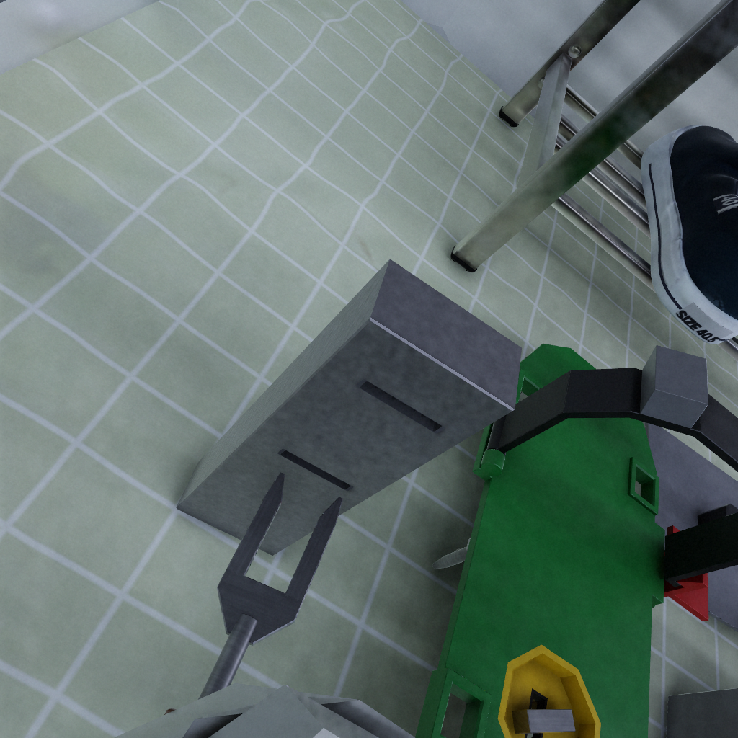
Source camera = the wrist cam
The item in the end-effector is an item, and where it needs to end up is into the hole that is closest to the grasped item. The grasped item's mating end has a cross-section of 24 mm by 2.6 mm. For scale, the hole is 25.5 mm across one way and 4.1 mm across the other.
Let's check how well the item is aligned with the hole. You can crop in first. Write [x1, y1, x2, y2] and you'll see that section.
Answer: [110, 358, 490, 738]
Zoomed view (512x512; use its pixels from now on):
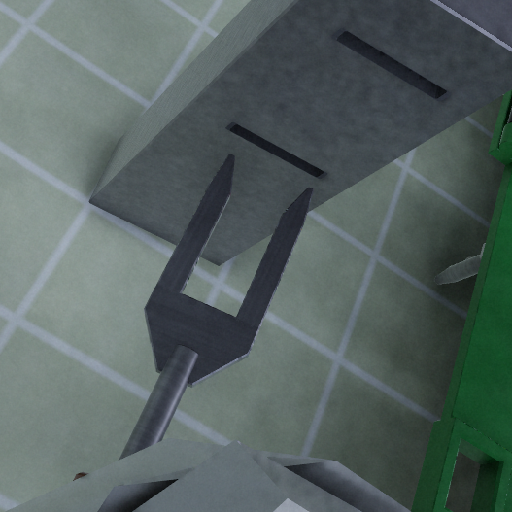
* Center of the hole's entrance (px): [277, 151]
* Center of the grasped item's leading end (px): [271, 173]
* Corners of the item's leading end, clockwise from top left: [228, 152], [315, 188], [313, 193], [227, 157]
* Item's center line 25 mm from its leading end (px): [227, 265]
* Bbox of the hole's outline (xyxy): [228, 124, 324, 177]
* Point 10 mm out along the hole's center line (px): [265, 186]
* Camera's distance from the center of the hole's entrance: 21.7 cm
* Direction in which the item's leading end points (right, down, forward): [0.33, -0.70, 0.63]
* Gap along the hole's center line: 6.1 mm
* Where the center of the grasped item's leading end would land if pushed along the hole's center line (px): [278, 151]
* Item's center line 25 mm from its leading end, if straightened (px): [238, 269]
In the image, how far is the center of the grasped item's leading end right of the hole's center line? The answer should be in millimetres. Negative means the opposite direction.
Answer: 0.3
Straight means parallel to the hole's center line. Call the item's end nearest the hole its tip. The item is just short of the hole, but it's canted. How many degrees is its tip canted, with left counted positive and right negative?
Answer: -6°
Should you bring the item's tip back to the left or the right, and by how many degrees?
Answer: The left, 6°
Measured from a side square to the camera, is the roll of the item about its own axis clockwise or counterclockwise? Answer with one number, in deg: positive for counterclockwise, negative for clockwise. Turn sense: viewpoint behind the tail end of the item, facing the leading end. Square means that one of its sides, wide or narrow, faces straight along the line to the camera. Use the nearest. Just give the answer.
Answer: 5
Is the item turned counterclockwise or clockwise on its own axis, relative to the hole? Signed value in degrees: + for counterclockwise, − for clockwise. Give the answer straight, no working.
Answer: 21
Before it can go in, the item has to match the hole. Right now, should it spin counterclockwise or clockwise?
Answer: clockwise
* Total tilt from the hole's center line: 6 deg
